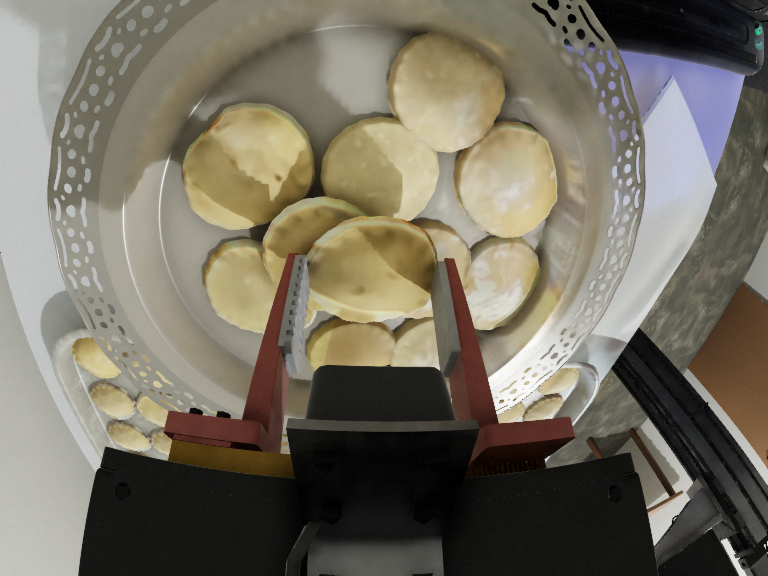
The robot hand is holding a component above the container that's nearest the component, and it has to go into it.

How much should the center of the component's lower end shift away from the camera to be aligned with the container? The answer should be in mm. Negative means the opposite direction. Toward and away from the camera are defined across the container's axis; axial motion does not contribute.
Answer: -1.6

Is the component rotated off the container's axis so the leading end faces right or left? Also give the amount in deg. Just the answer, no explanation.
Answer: right, 8°

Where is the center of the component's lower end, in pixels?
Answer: [369, 273]

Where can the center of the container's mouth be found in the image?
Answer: [366, 262]

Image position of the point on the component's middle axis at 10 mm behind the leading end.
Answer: [369, 287]

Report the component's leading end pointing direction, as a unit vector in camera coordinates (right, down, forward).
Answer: [-0.04, -0.56, 0.83]

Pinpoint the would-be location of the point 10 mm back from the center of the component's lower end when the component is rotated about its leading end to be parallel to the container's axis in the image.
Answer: [373, 287]

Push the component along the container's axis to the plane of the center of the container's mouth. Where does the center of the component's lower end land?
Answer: [367, 265]
